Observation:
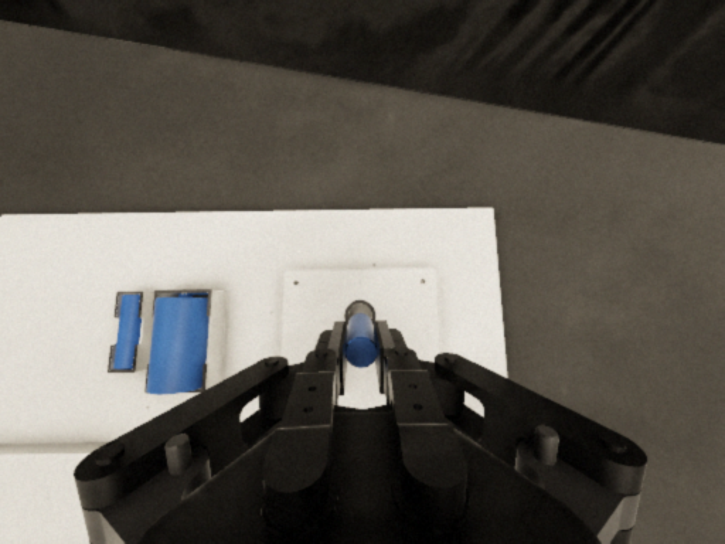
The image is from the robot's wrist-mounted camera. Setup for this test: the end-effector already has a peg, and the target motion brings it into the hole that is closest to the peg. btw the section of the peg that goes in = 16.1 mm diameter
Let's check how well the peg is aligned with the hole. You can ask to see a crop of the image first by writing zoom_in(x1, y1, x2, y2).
zoom_in(280, 240, 430, 390)
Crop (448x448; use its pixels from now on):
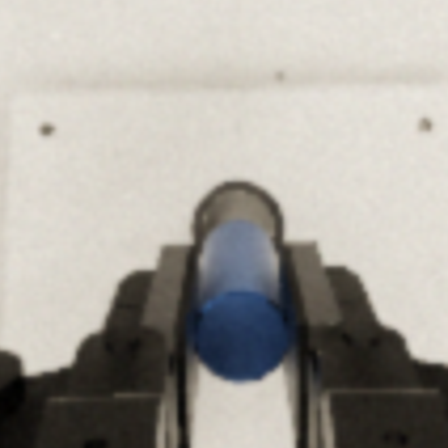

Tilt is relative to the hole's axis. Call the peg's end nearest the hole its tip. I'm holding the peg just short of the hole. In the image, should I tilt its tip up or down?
Down

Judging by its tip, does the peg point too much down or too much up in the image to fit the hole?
up

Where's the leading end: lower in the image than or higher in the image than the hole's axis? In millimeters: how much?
lower, 5.7 mm

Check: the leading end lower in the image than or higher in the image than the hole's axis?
lower

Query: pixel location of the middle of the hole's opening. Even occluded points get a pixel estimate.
(237, 227)

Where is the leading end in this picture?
(238, 253)

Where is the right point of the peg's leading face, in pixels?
(273, 252)

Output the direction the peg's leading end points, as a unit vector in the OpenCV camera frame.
[-0.01, -0.09, 1.00]

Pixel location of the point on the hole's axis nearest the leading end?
(237, 227)

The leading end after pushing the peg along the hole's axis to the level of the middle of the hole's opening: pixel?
(238, 251)

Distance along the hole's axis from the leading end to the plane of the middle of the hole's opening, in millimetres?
Unclear from nearly end-on: roughly 0 to 13 mm. A side view would settle it.
